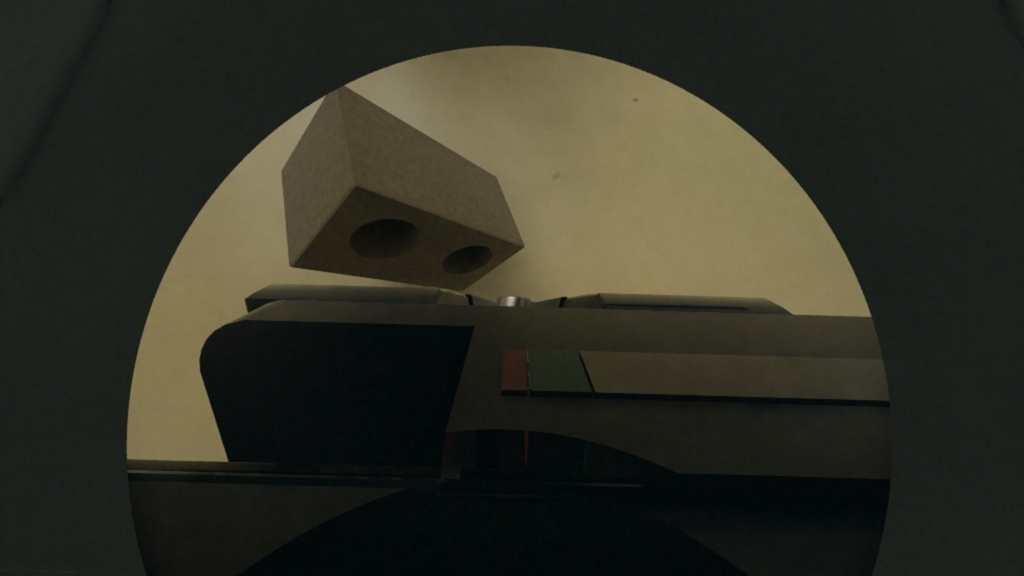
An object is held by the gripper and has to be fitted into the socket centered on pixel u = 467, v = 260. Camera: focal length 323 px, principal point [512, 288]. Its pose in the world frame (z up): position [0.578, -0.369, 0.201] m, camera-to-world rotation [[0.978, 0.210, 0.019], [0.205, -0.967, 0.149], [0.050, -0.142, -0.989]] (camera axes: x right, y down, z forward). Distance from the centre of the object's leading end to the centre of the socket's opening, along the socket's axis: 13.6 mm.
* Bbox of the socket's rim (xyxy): [441, 245, 492, 274]
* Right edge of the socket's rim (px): [492, 252]
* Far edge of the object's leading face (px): [514, 300]
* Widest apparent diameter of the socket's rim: 52 px
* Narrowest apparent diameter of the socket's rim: 25 px
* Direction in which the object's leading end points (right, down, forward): [0.02, -0.99, 0.16]
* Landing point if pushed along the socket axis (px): [501, 265]
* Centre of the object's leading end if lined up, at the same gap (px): [479, 297]
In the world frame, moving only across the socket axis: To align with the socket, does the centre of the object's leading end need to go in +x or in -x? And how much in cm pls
-x, 1.1 cm
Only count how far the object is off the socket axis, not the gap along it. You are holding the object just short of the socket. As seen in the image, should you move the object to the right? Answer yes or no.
No
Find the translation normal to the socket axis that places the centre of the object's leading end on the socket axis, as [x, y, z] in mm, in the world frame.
[-10.9, -3.2, 10.8]
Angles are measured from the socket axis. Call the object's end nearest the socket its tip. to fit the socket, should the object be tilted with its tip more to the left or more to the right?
left
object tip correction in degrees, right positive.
-21
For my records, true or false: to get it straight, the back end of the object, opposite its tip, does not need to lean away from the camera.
True
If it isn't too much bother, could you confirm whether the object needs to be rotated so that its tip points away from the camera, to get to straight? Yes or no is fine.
Yes
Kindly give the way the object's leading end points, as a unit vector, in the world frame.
[-0.18, 0.98, -0.02]
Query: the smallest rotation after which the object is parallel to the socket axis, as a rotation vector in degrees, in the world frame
[-14, -2, 20]
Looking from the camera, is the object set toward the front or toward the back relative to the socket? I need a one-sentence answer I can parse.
It is set toward the back.
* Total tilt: 24°
